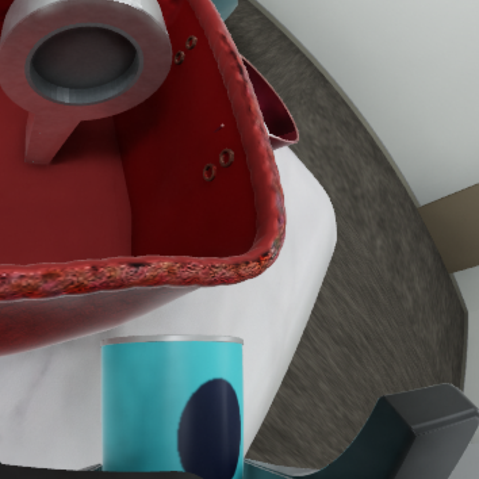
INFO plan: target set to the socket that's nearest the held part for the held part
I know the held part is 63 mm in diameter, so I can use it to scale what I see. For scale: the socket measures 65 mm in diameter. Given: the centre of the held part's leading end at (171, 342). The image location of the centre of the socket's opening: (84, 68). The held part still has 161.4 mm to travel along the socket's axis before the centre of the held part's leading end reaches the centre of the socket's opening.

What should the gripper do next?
Swing the held part's back end 8 deg right and 3 deg farther from the camera, pivoting on its leading end. Shift the held part 26.4 mm left and 5.3 mm closer to the camera. Then guide it straight in.

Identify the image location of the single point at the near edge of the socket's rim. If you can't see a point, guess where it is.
(77, 27)

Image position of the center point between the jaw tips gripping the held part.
(169, 470)

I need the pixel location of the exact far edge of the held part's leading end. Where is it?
(167, 347)

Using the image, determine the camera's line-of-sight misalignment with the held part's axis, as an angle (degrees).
85 deg

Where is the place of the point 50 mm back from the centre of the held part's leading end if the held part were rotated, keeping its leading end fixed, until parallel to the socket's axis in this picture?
(188, 450)

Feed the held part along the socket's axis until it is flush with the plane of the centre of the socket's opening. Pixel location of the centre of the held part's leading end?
(129, 69)

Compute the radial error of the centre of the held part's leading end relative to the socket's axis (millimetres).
26.9 mm
